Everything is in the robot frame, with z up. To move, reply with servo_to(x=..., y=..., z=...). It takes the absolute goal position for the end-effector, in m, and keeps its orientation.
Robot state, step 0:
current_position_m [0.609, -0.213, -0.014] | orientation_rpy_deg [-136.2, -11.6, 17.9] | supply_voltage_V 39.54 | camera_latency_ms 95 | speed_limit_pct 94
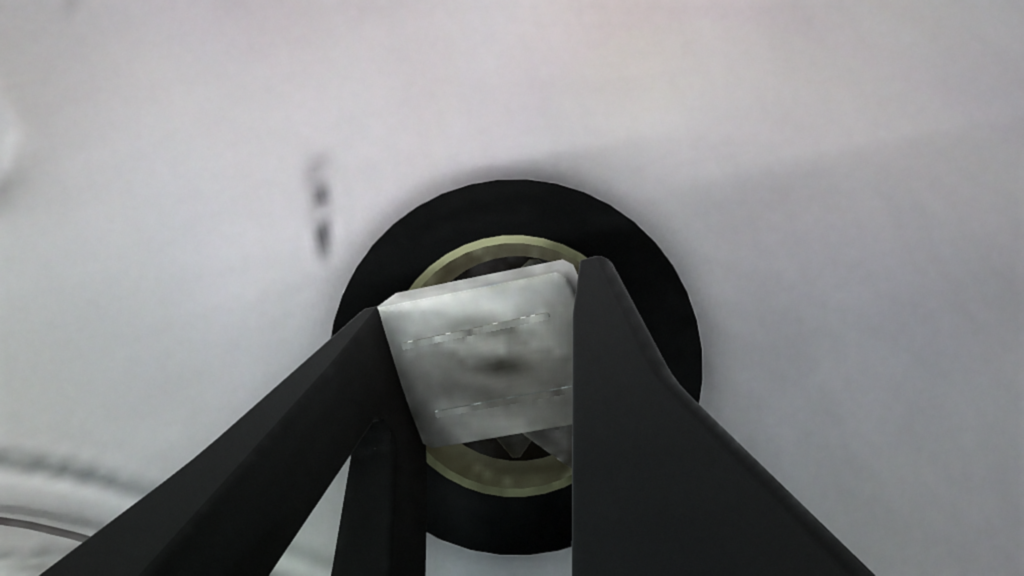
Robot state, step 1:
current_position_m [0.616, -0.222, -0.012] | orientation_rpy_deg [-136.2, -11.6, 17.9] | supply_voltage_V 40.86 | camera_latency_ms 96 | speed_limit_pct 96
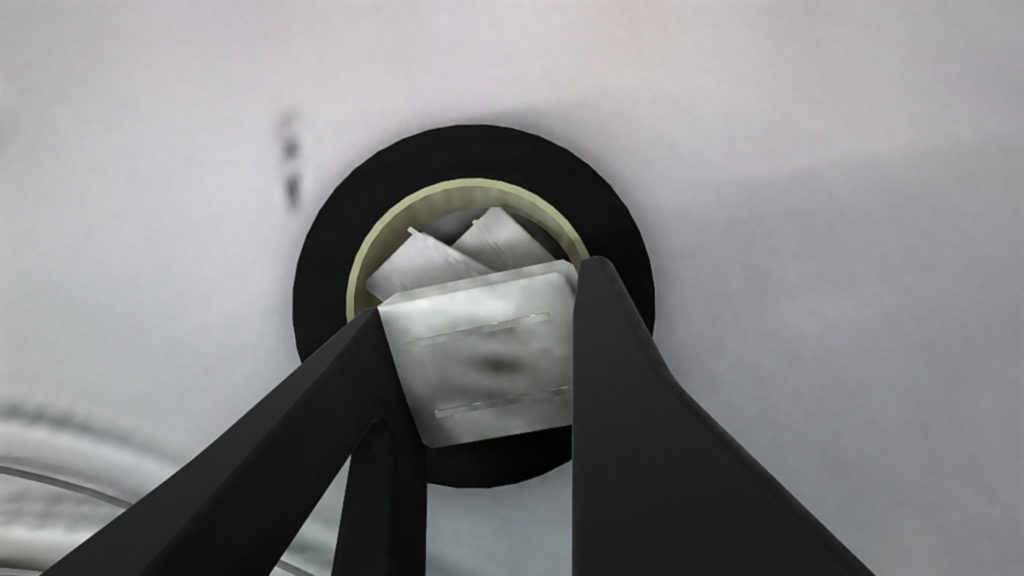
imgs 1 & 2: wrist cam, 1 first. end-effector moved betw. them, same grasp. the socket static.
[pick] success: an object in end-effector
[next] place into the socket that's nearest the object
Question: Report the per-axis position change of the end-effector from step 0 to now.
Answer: [0.007, -0.009, 0.002]
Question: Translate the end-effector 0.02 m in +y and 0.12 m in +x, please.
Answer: servo_to(x=0.736, y=-0.202, z=-0.012)
